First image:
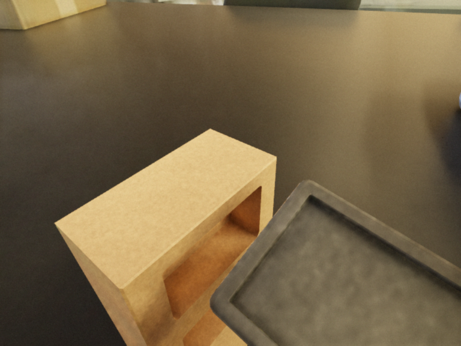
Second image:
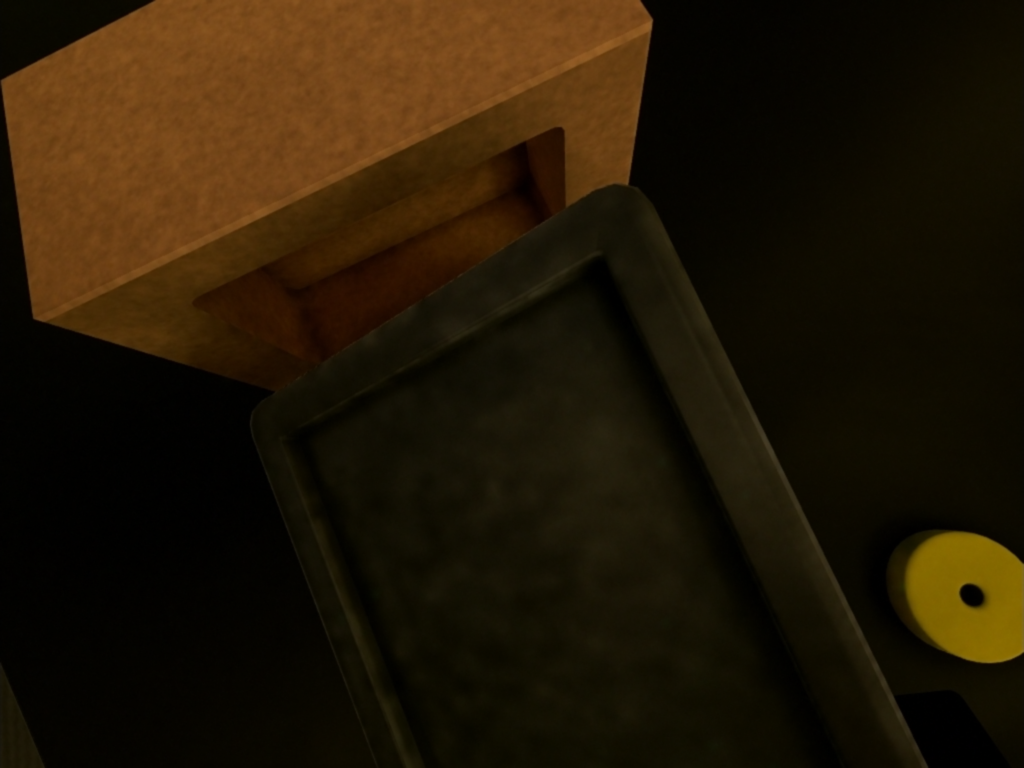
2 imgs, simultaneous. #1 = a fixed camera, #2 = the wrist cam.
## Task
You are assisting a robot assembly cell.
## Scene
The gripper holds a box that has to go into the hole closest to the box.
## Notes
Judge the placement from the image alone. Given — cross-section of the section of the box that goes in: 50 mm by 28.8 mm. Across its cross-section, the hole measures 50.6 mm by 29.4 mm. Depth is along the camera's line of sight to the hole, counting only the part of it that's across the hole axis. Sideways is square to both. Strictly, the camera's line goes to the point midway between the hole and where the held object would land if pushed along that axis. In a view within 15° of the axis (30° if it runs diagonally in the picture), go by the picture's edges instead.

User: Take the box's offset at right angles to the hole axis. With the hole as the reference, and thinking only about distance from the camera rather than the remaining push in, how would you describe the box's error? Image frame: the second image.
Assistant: Closer to the camera than the target

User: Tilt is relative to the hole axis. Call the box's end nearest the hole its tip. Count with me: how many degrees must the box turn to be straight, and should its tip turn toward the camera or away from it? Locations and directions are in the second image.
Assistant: 7.5 degrees, away from the camera.

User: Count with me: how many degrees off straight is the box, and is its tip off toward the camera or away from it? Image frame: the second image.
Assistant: 7.5 degrees, toward the camera.

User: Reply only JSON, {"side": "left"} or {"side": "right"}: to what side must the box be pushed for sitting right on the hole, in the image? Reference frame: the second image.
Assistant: {"side": "left"}
